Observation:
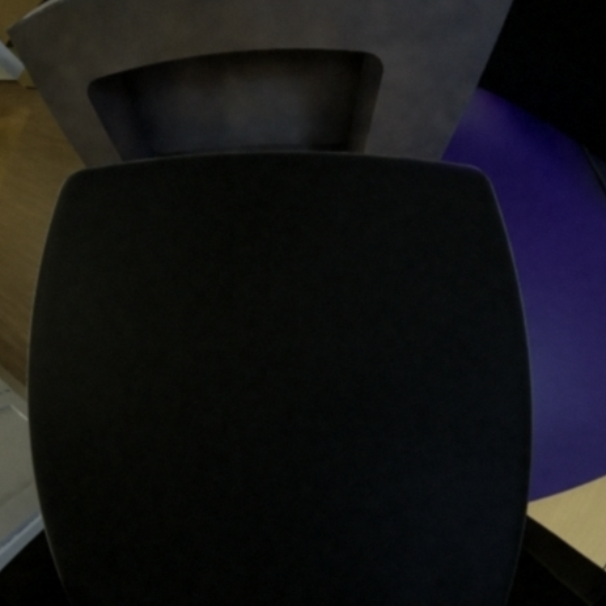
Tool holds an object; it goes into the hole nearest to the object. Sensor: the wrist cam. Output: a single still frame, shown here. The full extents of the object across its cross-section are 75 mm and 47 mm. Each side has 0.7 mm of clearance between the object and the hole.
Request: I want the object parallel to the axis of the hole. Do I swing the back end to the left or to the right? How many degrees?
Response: left, 0.8 degrees
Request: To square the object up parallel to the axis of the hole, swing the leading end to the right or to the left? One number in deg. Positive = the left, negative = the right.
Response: -0.8
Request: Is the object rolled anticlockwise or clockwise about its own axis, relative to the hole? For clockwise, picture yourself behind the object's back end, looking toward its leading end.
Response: clockwise
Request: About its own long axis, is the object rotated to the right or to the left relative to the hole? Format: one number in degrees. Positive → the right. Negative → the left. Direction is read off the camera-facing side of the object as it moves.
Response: +1.9
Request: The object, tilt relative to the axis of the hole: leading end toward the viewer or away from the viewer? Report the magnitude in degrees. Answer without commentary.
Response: toward, 6.5 degrees
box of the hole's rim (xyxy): [81, 54, 387, 193]
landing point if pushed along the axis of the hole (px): x=276, y=122
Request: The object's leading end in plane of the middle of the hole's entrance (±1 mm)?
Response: no
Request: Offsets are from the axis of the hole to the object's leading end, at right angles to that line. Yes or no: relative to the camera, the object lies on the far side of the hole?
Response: No
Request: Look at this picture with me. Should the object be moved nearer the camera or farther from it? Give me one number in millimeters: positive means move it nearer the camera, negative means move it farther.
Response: -3.6 mm
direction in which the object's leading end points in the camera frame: [-0.04, -0.95, 0.31]
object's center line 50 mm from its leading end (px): x=281, y=467
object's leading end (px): x=275, y=214
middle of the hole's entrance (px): x=233, y=129
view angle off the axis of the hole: 39.4 degrees
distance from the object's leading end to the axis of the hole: 12.3 mm
